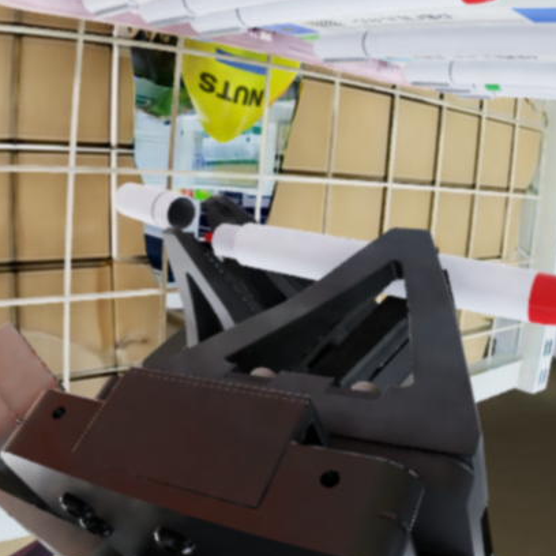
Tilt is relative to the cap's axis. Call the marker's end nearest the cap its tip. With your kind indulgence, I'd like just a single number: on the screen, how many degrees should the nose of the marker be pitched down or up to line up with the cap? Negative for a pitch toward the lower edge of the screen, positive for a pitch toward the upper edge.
+5°
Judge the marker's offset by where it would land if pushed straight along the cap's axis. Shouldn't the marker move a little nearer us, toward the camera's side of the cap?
No
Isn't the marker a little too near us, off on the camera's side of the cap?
Yes
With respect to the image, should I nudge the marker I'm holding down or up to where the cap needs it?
up
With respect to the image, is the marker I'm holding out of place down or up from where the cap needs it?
down
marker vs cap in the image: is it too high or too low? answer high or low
low
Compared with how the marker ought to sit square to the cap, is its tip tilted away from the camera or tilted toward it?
Toward it
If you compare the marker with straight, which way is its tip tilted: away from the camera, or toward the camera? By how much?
Toward the camera, 12 degrees
